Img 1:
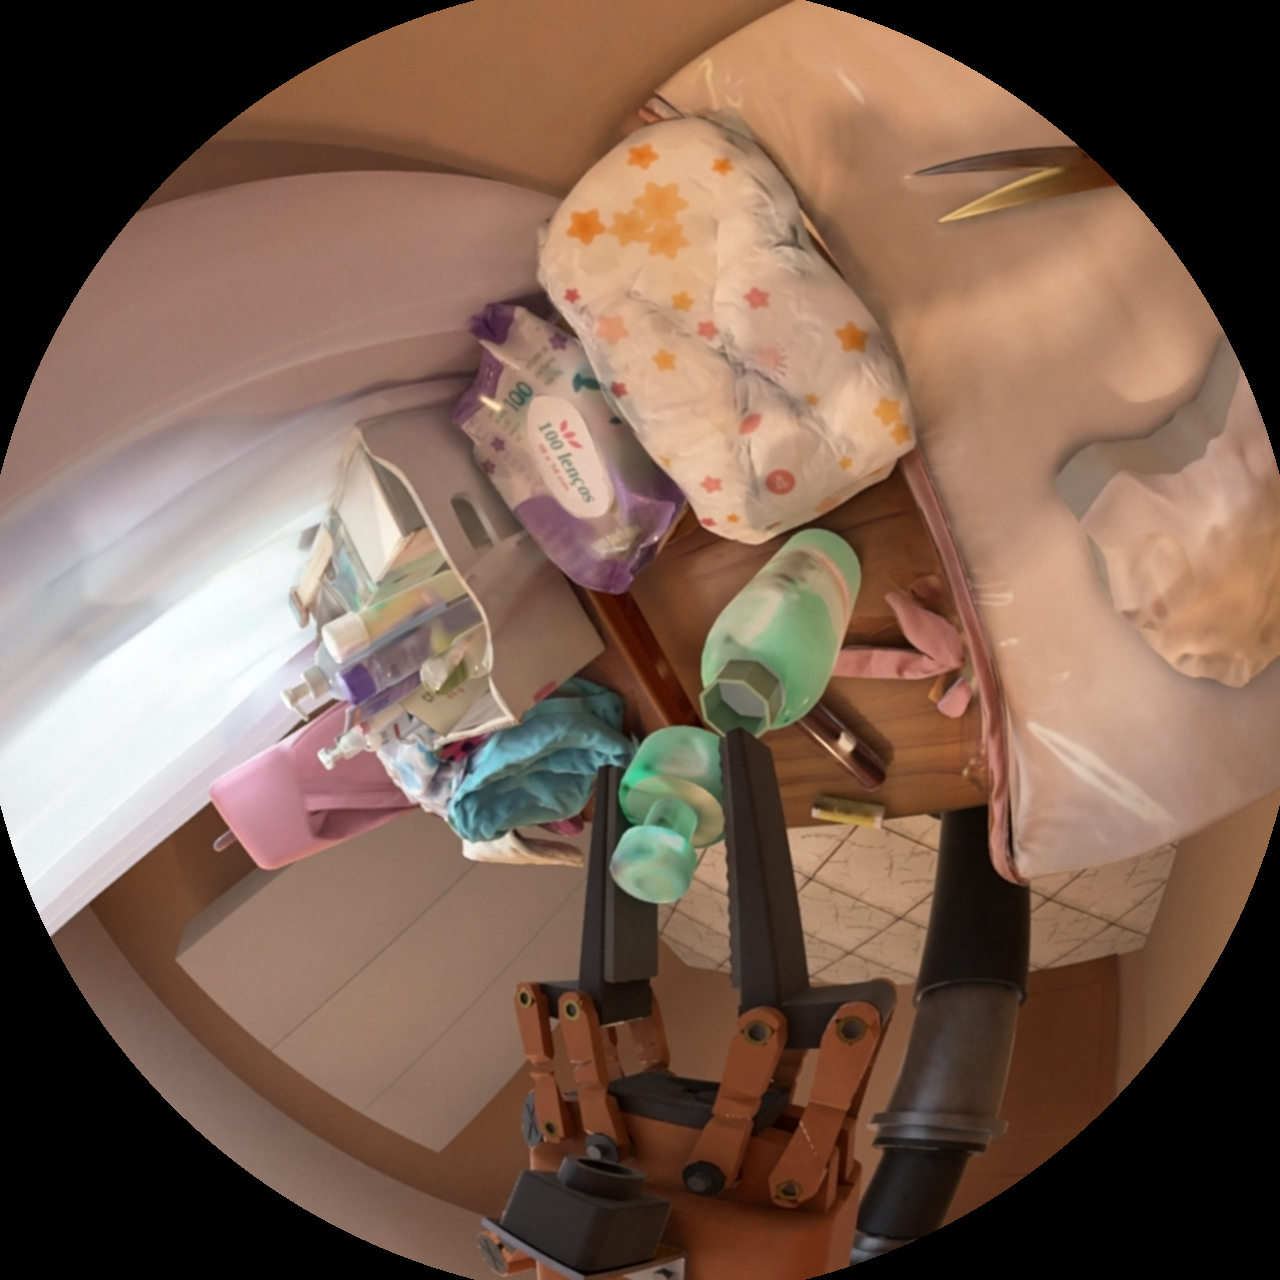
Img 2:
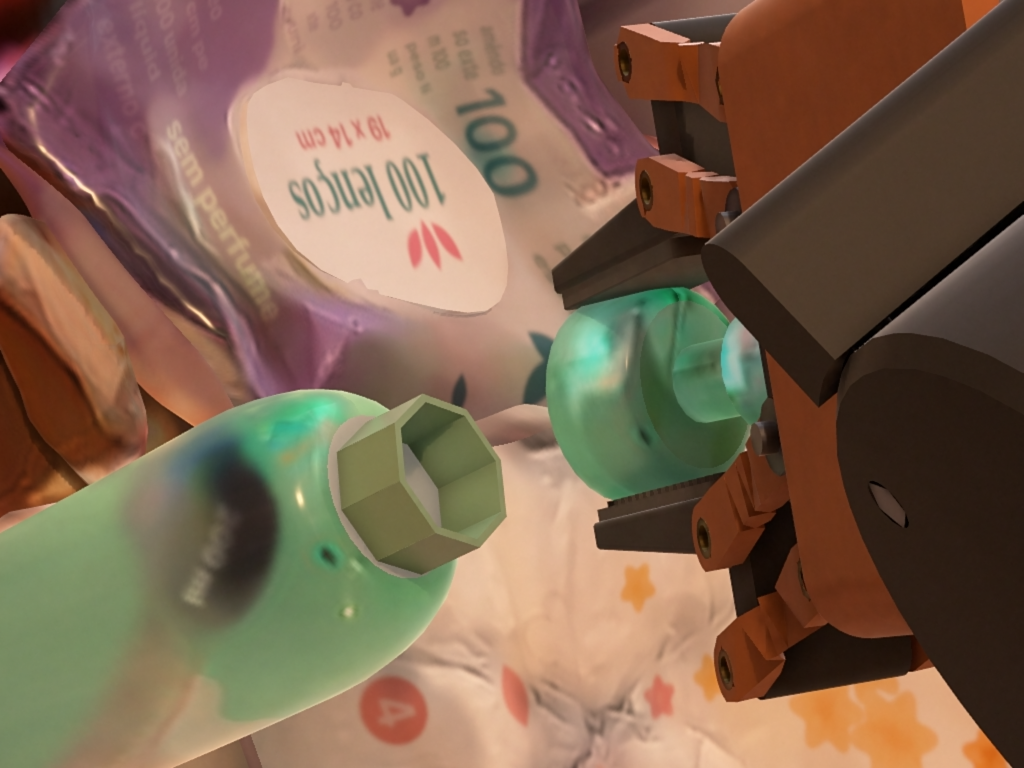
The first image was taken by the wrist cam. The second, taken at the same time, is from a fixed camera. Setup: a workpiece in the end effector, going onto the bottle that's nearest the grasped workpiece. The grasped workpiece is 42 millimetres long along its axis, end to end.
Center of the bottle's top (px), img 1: (734, 711)
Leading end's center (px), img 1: (691, 770)
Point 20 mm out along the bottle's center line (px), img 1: (711, 745)
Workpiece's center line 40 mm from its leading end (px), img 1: (648, 878)
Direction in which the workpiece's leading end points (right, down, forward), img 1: [0.33, -0.43, 0.84]
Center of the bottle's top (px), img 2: (451, 469)
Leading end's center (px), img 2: (612, 402)
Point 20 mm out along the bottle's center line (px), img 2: (536, 428)
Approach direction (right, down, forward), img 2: [-0.72, 0.36, 0.59]
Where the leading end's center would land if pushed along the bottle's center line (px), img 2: (460, 476)
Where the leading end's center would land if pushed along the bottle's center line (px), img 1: (735, 706)
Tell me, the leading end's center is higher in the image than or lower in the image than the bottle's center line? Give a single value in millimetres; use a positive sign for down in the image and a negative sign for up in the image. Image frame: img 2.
2
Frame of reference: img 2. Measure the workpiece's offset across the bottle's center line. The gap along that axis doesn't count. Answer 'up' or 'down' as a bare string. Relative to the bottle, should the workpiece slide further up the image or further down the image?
up
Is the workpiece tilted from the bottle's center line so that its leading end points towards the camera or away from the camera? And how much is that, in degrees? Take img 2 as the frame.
Away, 6.3 degrees
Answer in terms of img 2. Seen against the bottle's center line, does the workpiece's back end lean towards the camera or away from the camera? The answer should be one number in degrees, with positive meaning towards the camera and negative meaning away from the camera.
6.3
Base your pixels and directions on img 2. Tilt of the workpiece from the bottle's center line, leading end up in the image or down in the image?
Up
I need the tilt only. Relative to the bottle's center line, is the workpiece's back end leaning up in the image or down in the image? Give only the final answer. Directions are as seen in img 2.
Down
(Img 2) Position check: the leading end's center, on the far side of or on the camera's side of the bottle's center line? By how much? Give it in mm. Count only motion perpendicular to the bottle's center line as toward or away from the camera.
Far side, 1 mm
